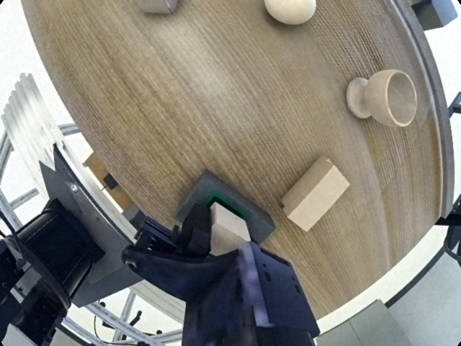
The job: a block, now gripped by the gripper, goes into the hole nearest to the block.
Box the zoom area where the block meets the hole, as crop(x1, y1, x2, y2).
crop(160, 170, 260, 270)
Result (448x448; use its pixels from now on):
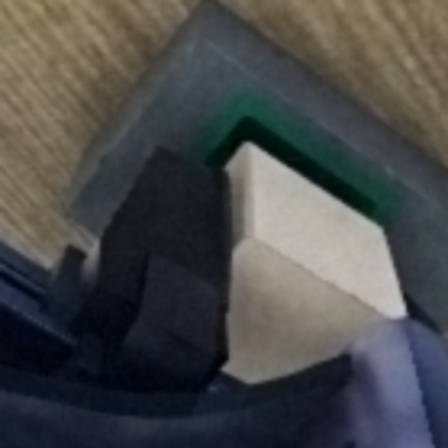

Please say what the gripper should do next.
Move the block 2 mm farther from the camera. Then push it straight in.
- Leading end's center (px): (266, 245)
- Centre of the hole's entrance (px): (263, 217)
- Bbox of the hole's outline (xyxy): [147, 112, 380, 310]
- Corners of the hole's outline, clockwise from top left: (244, 112), (380, 205), (279, 310), (147, 228)
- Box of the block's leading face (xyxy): [148, 138, 386, 338]
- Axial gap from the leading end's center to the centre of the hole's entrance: 12 mm
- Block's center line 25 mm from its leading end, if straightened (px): (270, 334)
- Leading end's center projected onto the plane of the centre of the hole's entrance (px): (265, 210)
